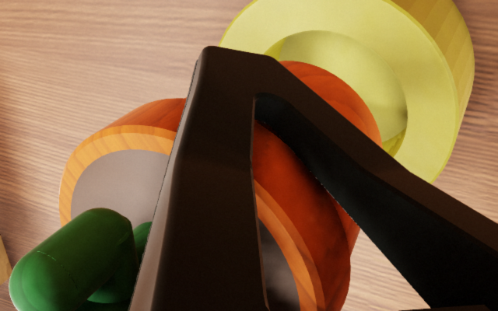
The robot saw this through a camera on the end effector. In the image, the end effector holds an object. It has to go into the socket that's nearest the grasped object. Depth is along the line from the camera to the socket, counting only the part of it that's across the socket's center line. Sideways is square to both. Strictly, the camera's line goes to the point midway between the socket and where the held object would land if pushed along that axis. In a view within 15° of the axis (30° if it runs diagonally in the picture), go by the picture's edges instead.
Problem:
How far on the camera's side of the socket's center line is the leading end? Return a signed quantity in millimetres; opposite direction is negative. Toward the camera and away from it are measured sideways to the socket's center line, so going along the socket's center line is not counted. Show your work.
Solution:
Leading end at [299, 142], socket at [323, 110]
Gap along the axis ≈ 30.0 mm
Pushed straight in, it lands at [335, 95]
Its miss has a component of 19.1 px closer to the camera
Scale that way ≈ 2.89 px/mm
Offset = 19.1 / 2.89 = 6.6 mm
Final answer: +6.6
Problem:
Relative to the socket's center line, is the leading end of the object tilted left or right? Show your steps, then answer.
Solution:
Leading end at [299, 142]
20 mm back along its center line: [264, 178]
If it were straight, that would be at [268, 181]
The difference has a component of 5.4 px left
At about 4.33 px/mm, that's 5.4 / 4.33 = 1.2 mm
Its back end leans asin(1.2 / 20) = 3° that way, so its leading end points right
Final answer: Right
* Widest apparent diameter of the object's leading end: 173 px
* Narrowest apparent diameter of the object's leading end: 140 px
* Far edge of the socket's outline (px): [283, 162]
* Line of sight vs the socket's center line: 32°
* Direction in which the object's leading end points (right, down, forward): [0.47, -0.44, 0.76]
